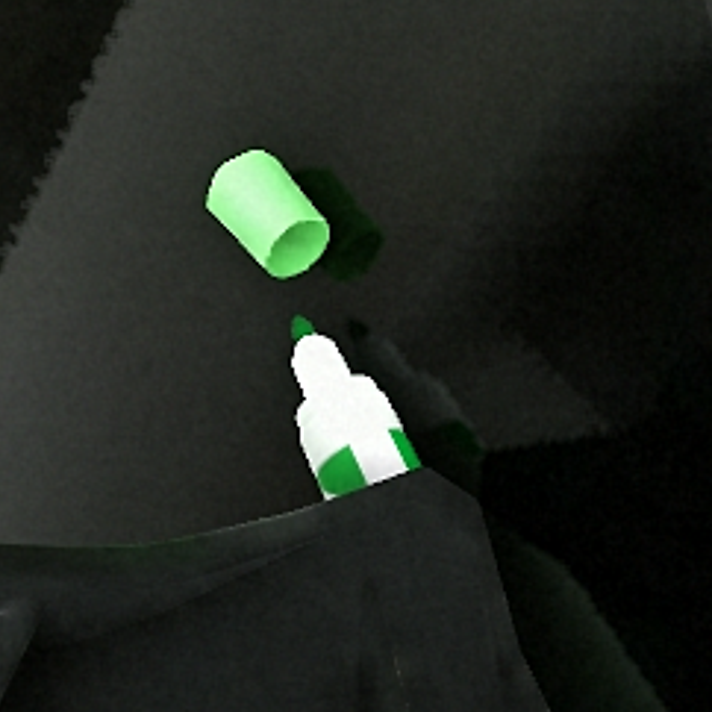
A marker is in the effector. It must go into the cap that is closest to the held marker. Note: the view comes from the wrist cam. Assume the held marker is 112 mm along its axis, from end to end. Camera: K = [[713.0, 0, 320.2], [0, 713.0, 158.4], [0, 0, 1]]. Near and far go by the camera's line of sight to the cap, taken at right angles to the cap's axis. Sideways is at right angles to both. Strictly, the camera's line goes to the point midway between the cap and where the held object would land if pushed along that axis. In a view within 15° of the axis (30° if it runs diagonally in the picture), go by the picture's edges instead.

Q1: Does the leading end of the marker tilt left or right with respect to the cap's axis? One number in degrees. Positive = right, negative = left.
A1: 11
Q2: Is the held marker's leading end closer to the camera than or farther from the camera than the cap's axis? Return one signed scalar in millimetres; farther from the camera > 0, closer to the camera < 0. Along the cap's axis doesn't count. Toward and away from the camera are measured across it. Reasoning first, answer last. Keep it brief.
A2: Leading end at x=296, y=318, cap at x=298, y=248
Gap along the axis ≈ 8.3 mm
Pushed straight in, it lands at x=276, y=291
Its miss has a component of 18.8 px farther from the camera
Scale that way ≈ 2.81 px/mm
Offset = 18.8 / 2.81 = 6.7 mm
Answer: 6.7
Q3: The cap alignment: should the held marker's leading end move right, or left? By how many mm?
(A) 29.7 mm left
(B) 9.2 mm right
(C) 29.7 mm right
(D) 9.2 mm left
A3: B
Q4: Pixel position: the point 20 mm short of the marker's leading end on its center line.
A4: x=337, y=404
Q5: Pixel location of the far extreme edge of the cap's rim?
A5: x=310, y=264
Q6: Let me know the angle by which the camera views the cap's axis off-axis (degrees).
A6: 54
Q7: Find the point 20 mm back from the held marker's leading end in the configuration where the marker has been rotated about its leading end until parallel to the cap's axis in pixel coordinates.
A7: x=353, y=391
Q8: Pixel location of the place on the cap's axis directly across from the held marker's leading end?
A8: x=320, y=273
